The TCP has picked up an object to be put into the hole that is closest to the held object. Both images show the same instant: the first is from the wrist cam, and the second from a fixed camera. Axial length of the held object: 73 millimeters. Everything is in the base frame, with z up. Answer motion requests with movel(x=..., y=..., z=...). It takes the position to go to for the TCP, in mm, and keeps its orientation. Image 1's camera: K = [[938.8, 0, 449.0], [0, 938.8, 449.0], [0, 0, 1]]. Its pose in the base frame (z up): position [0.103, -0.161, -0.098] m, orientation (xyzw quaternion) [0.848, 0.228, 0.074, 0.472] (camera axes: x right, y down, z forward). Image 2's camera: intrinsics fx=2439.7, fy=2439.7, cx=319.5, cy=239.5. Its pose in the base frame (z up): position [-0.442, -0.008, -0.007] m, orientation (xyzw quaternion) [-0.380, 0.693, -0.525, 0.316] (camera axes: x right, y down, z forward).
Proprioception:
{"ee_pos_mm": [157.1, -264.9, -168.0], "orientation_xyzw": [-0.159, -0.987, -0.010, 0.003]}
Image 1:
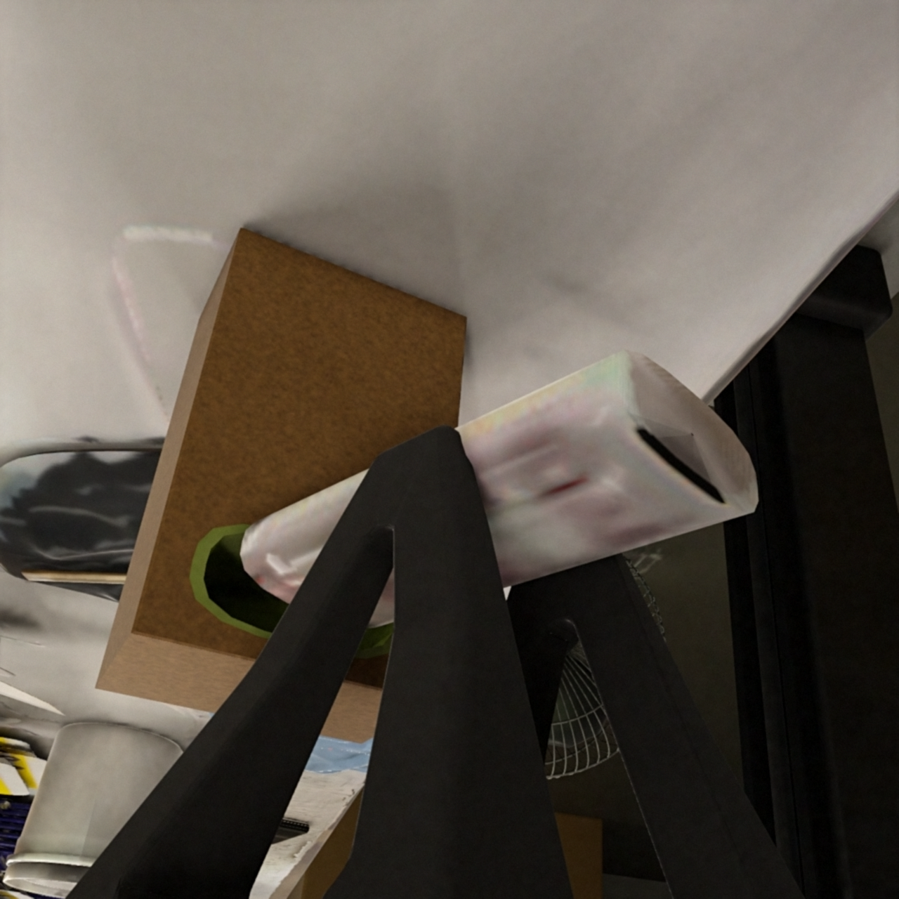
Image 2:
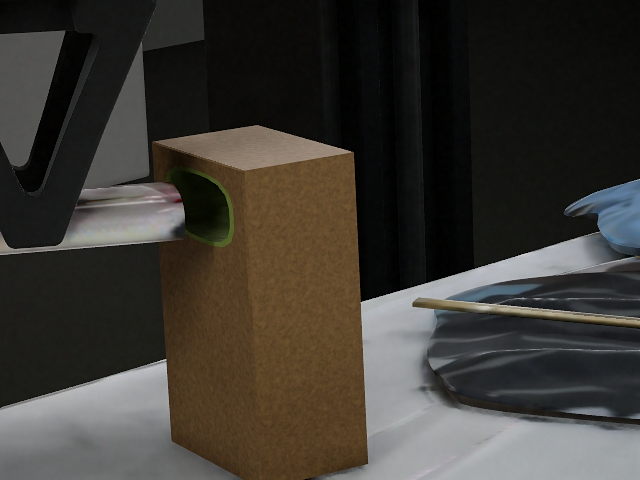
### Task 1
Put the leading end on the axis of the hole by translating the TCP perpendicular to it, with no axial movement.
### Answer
movel(x=157.5, y=-264.9, z=-168.1)
